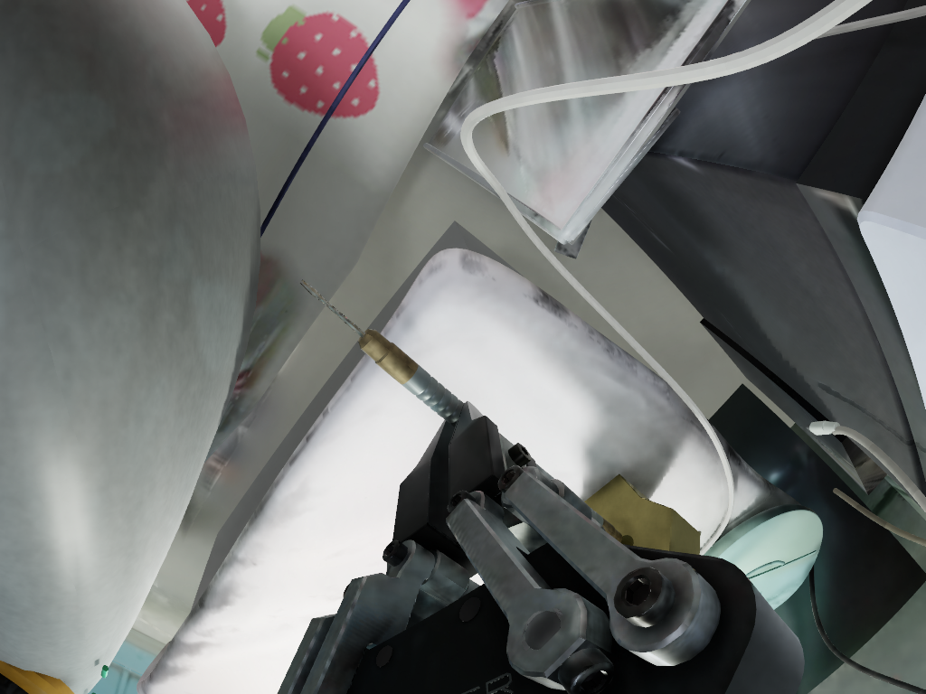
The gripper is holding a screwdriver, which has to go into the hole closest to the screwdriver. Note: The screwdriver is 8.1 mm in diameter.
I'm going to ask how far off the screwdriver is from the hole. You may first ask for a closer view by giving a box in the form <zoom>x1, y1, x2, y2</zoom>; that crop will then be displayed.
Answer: <zoom>570, 490, 670, 590</zoom>
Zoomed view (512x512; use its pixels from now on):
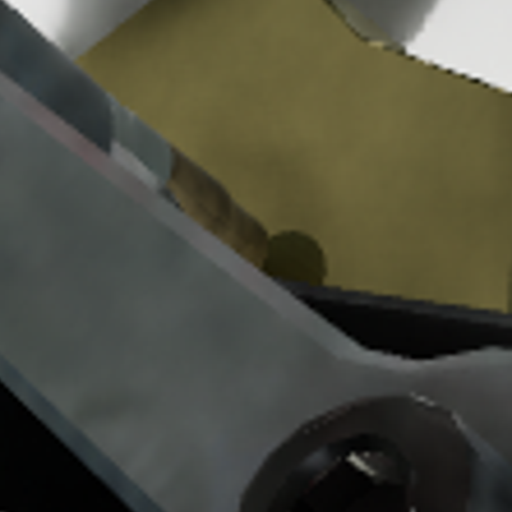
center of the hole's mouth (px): (278, 281)
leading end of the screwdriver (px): (239, 259)
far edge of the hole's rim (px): (243, 258)
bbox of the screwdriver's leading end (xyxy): [203, 221, 275, 296]
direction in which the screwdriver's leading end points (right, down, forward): [0.69, 0.63, 0.36]
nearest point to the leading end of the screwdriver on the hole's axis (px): (265, 272)
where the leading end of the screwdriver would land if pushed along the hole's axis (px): (252, 268)

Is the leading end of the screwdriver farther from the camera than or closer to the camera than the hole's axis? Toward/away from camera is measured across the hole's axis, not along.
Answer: farther

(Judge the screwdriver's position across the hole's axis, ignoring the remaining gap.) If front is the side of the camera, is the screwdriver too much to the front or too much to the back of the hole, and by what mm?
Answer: Too much to the back, 3.3 mm.

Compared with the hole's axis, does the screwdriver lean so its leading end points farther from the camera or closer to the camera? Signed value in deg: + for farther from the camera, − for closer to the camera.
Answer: 0
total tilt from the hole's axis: 2°
